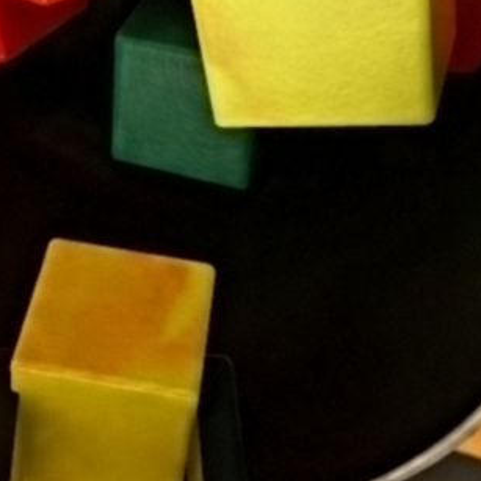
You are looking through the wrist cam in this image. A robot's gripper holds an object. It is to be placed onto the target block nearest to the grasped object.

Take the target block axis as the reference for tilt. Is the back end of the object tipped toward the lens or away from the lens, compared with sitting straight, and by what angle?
Toward the lens, 4°
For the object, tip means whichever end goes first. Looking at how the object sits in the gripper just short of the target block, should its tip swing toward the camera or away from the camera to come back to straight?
Its tip should swing 4° toward the camera.
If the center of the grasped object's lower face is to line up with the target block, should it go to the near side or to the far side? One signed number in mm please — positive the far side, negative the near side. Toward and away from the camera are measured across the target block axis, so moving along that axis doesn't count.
-9
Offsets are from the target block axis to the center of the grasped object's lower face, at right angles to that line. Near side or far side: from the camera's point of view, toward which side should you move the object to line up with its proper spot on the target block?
Near side
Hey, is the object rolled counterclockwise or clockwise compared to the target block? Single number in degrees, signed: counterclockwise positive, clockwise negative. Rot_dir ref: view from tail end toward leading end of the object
-2
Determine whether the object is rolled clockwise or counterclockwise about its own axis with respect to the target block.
clockwise
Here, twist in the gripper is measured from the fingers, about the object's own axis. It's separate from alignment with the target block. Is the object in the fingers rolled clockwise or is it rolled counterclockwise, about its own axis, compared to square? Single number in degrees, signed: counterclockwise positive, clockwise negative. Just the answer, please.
-2
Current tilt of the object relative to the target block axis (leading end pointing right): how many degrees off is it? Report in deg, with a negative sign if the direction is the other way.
-11
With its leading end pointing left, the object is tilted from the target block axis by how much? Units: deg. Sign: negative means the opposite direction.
11
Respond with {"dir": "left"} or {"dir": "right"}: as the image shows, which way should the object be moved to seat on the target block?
{"dir": "left"}
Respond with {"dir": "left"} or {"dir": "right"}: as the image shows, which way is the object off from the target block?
{"dir": "right"}
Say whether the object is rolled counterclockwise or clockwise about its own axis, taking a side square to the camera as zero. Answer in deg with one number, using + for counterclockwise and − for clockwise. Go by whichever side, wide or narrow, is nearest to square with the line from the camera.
4
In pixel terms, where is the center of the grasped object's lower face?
(124, 331)
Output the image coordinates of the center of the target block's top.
(181, 116)
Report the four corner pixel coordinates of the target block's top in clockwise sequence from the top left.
(112, 34), (265, 65), (246, 193), (109, 160)
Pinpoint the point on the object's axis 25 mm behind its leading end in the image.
(100, 442)
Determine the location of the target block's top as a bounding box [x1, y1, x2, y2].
[109, 34, 265, 193]
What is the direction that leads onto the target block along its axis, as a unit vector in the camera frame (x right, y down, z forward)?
[0.39, -0.63, 0.68]
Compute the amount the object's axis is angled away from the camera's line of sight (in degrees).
47°
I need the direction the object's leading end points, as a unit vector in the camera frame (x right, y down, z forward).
[0.20, -0.66, 0.72]
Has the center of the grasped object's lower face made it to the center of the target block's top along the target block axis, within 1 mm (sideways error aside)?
no
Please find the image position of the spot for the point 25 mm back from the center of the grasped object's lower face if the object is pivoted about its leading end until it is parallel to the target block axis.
(71, 435)
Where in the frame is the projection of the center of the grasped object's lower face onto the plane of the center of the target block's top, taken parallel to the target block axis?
(207, 167)
